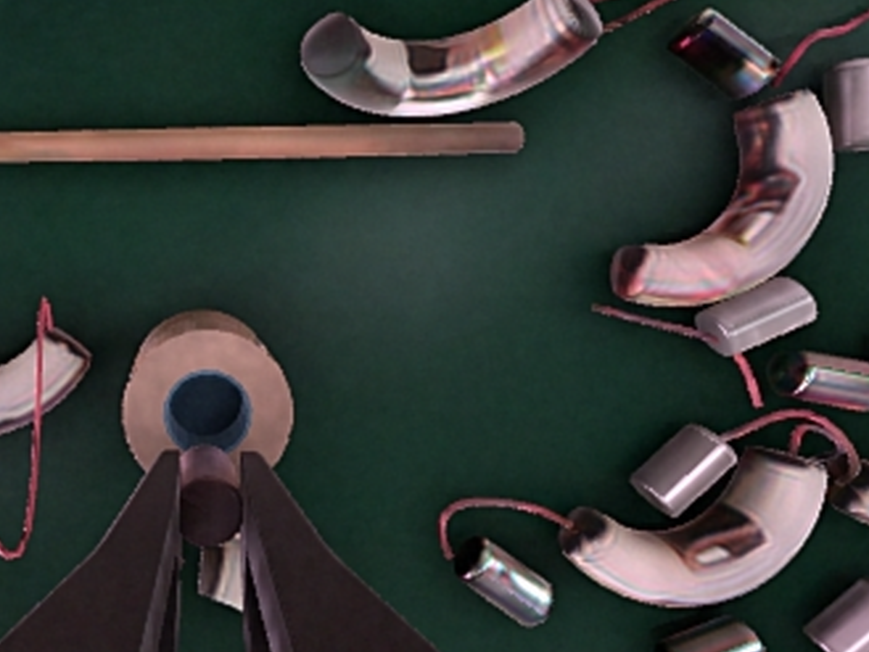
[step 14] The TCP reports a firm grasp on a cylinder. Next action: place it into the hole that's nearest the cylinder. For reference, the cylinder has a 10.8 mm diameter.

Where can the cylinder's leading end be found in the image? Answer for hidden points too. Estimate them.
(204, 473)
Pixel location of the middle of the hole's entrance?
(207, 413)
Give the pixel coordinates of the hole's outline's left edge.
(167, 418)
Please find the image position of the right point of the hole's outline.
(247, 408)
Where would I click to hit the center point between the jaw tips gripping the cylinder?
(210, 479)
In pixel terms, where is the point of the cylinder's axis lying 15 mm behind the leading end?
(208, 504)
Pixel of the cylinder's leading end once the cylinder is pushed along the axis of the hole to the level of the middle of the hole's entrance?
(203, 465)
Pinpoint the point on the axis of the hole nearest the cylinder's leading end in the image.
(208, 420)
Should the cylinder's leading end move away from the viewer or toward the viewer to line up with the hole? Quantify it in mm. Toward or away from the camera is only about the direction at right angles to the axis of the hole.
toward, 9.4 mm
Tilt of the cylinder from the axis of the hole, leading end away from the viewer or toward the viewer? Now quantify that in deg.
away, 2 degrees
